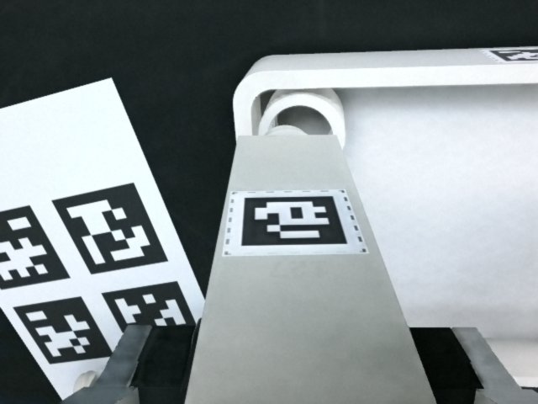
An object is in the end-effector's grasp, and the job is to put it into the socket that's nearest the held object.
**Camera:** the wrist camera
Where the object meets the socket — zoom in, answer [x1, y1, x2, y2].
[170, 30, 390, 250]
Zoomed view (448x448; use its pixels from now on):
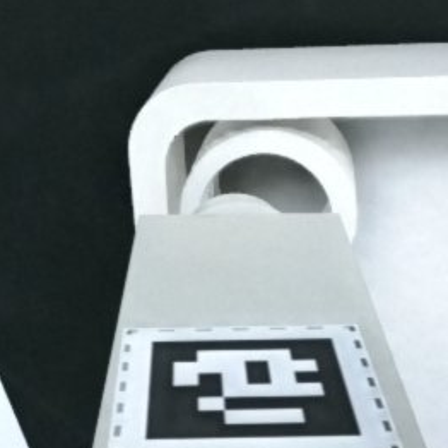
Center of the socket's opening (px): [264, 218]
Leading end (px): [234, 245]
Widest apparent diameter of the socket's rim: 132 px
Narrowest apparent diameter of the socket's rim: 124 px
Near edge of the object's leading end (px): [245, 192]
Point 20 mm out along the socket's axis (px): [257, 260]
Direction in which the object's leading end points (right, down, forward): [0.01, -0.46, 0.89]
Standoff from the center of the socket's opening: 6 mm
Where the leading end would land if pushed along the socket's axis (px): [237, 233]

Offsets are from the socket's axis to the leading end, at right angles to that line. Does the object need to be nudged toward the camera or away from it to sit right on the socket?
Toward it

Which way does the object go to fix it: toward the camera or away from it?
Toward the camera, 4 mm.

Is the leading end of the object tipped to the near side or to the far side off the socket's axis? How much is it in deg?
1.6° to the far side

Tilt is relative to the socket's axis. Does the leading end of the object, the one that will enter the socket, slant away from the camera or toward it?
away

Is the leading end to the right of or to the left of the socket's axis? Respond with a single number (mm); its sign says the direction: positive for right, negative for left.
-4

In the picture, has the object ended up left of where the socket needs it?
Yes
